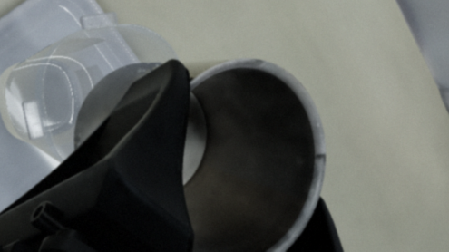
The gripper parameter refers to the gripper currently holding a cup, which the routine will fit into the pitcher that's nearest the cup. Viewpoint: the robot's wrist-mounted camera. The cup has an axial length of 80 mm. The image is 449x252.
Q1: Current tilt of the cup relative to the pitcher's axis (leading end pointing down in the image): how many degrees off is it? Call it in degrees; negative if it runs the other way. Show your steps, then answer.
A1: Leading end at [144, 135]
50 mm back along its center line: [199, 151]
If it were straight, that would be at [202, 144]
The difference has a component of 7.4 px down in the image
At about 2.63 px/mm, that's 7.4 / 2.63 = 2.8 mm
Its rear end leans asin(2.8 / 50) = 3° that way, so its leading end points up in the image
=> -3
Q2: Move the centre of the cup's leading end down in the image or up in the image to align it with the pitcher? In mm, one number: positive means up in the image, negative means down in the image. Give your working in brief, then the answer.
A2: Leading end at [144, 135], pitcher at [122, 100]
Gap along the axis ≈ 10.5 mm
Pushed straight in, it lands at [135, 133]
Its miss has a component of 31.8 px down in the image
Scale that way ≈ 2.01 px/mm
Offset = 31.8 / 2.01 = 15.8 mm
=> 15.8
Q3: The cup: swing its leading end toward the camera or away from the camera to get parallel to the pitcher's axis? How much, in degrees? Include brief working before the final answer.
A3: If it were straight, the cup would be seen about 27° from end-on
It's seen about 26° from end-on
Its rear end leans 27 - 26 = 1° toward the camera, so its leading end points away from the camera
=> Toward, 1°
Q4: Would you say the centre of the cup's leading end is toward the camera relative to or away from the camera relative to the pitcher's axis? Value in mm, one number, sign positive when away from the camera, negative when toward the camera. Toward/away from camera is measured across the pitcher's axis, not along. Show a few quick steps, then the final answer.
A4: Leading end at [144, 135], pitcher at [122, 100]
Gap along the axis ≈ 10.5 mm
Pushed straight in, it lands at [135, 133]
Its miss has a component of 16.3 px away from the camera
Scale that way ≈ 1.83 px/mm
Offset = 16.3 / 1.83 = 8.9 mm
=> 8.9
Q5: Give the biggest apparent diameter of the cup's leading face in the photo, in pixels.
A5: 146 px
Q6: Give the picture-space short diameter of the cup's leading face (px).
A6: 131 px
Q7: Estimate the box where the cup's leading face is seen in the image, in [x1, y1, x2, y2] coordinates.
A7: [73, 62, 206, 206]
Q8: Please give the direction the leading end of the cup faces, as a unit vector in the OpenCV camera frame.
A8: [-0.47, -0.04, 0.88]
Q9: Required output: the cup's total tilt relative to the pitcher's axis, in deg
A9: 4°
